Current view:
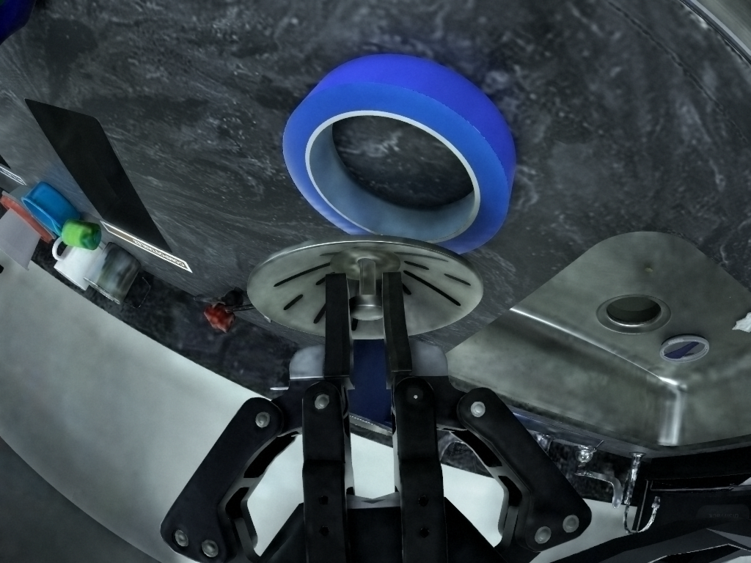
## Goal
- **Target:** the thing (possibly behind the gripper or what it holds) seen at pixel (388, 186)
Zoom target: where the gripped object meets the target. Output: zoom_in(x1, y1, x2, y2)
zoom_in(210, 0, 590, 380)
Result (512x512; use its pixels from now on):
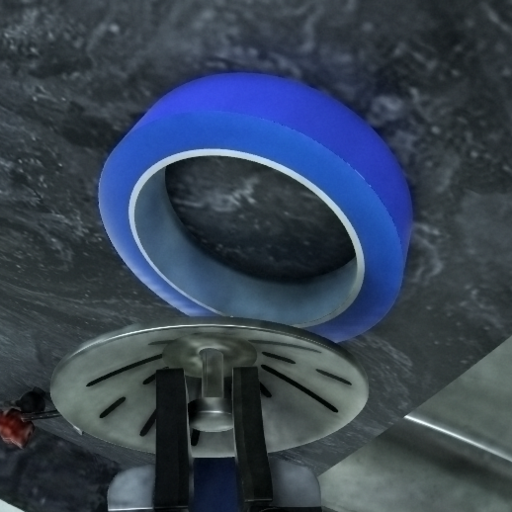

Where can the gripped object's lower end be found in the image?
(209, 351)

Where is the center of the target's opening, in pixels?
(241, 252)

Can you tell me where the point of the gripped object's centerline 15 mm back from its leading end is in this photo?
(209, 400)

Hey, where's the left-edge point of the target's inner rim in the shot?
(134, 206)

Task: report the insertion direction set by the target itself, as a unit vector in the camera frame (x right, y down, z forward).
[0.34, -0.83, 0.43]

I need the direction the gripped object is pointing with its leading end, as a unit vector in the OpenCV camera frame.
[-0.02, -0.90, 0.44]

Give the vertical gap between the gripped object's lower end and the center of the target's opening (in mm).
38.7

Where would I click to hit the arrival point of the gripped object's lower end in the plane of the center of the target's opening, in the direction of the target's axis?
(251, 255)

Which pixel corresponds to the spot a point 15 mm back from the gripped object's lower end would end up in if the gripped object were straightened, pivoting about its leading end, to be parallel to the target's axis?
(189, 396)

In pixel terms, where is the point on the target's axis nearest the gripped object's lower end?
(197, 347)

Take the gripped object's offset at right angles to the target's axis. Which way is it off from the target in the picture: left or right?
Right

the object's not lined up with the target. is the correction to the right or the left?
to the left
